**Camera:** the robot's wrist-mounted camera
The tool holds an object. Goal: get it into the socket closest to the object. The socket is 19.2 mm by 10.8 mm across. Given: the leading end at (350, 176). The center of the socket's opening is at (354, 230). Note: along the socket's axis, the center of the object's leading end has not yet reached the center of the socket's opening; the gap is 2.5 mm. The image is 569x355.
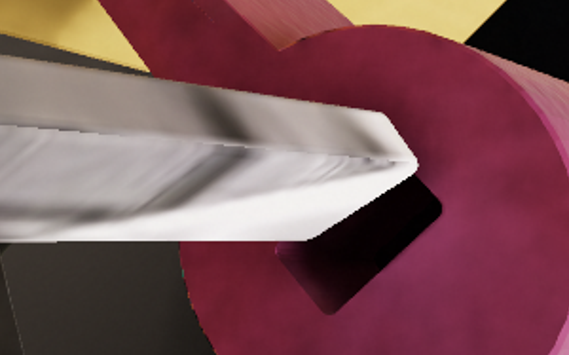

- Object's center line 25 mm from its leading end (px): (243, 168)
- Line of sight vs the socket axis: 27°
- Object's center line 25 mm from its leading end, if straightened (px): (233, 155)
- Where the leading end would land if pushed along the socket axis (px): (361, 178)
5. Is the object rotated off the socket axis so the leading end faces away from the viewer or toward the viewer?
Away
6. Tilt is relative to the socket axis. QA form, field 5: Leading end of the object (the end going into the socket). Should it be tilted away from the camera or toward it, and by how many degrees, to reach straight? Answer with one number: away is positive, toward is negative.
-3°
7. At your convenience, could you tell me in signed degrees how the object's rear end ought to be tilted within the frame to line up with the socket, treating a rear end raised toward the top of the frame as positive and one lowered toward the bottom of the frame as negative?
+3°
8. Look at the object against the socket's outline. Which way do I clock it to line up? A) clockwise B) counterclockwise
B
